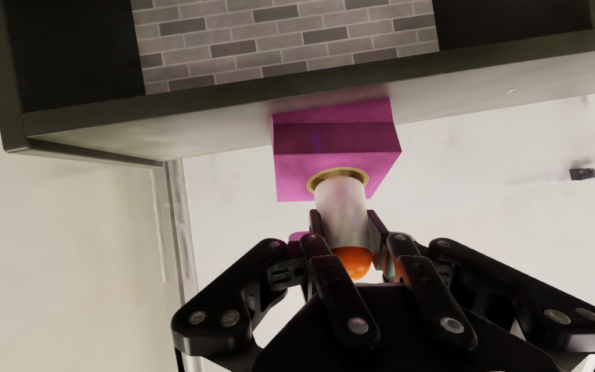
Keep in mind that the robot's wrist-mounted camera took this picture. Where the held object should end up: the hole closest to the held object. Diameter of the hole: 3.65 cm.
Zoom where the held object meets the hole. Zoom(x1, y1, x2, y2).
zoom(250, 110, 420, 280)
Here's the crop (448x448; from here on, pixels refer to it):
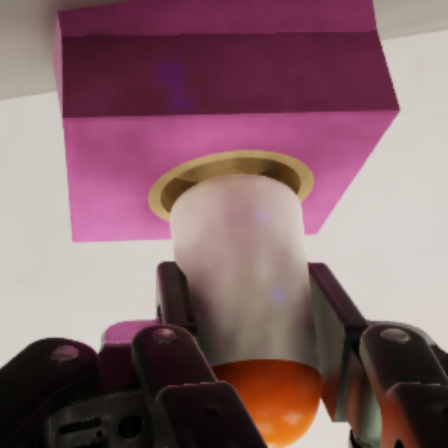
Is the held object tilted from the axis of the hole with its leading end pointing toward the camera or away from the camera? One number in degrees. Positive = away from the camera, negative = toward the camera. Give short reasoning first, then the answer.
If it were straight, the held object would be seen about 64° from end-on
It's seen about 57° from end-on
Its rear end leans 64 - 57 = 7° toward the camera, so its leading end points away from the camera
Final answer: 7
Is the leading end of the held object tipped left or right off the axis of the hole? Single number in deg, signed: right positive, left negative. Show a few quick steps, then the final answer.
Leading end at (233, 207)
50 mm back along its center line: (255, 398)
If it were straight, that would be at (261, 404)
The difference has a component of 5.4 px left
At about 4.56 px/mm, that's 5.4 / 4.56 = 1.2 mm
Its rear end leans asin(1.2 / 50) = 1° that way, so its leading end points right
Final answer: 1
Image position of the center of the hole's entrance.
(229, 193)
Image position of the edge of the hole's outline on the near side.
(224, 159)
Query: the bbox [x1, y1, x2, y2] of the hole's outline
[160, 157, 300, 224]
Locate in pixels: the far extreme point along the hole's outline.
(234, 223)
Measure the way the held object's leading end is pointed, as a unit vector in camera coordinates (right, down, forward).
[-0.01, -0.83, 0.55]
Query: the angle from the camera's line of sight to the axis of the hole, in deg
63 deg
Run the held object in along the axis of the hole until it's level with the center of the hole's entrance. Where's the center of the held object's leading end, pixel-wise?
(231, 194)
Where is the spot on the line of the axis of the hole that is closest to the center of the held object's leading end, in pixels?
(231, 206)
